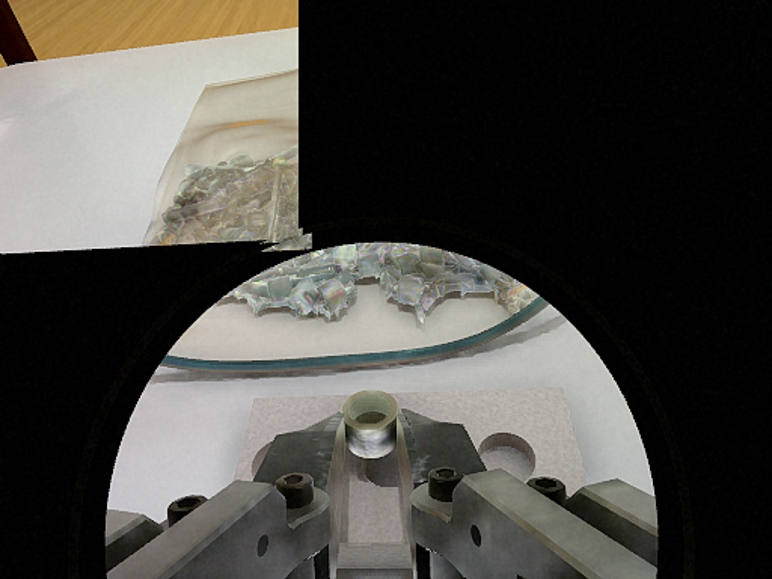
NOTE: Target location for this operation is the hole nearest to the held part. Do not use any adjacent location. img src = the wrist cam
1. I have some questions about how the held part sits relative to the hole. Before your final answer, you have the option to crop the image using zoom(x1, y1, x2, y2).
zoom(280, 380, 440, 540)
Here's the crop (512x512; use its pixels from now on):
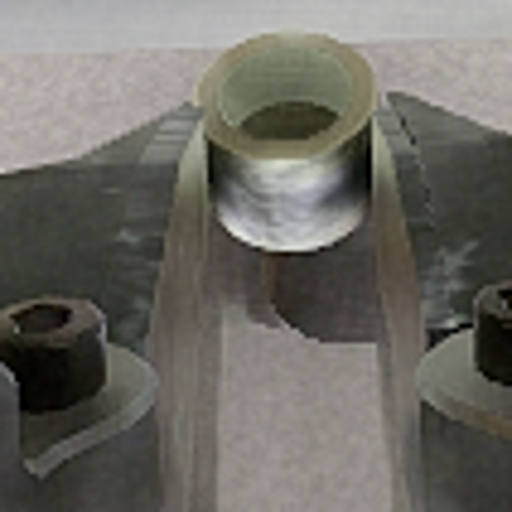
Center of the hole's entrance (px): (351,258)
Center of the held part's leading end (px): (296,193)
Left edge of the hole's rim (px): (262,278)
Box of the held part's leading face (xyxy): [210, 130, 381, 262]
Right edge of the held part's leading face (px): (380,179)
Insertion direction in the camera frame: [0.10, 0.73, 0.68]
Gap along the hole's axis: 7 mm

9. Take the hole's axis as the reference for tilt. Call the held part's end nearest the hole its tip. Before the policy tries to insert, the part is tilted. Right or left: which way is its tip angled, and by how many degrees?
Left, 4 degrees

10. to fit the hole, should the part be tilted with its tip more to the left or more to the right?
right

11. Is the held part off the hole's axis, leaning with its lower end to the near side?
Yes

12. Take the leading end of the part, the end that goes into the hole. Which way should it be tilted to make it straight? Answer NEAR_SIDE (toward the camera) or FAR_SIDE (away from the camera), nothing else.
FAR_SIDE

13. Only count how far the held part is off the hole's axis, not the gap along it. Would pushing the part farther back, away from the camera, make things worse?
Yes

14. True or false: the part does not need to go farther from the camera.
True

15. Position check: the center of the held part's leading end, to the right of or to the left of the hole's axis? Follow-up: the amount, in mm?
3 mm left

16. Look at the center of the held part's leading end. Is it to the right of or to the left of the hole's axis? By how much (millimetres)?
3 mm left
